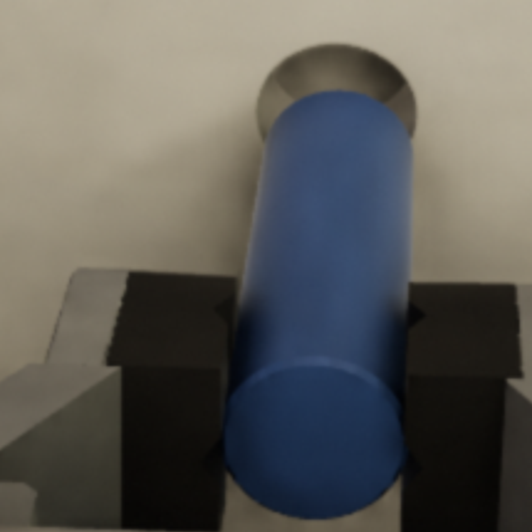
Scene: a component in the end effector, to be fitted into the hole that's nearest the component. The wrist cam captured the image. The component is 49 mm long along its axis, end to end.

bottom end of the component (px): (338, 156)
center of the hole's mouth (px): (336, 115)
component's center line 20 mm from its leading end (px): (330, 256)
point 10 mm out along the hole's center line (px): (332, 168)
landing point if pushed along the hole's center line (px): (340, 137)
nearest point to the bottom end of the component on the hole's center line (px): (334, 133)
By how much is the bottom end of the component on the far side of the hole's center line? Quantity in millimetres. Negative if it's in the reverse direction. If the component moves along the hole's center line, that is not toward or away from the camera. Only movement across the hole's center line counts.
2.7
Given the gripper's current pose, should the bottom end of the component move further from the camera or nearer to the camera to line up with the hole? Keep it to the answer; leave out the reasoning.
nearer
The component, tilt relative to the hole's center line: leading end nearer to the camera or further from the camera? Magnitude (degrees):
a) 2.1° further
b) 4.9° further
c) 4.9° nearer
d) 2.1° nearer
b
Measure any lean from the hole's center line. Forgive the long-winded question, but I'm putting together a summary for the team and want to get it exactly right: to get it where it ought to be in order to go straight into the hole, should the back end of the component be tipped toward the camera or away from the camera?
Away
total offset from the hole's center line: 2.8 mm
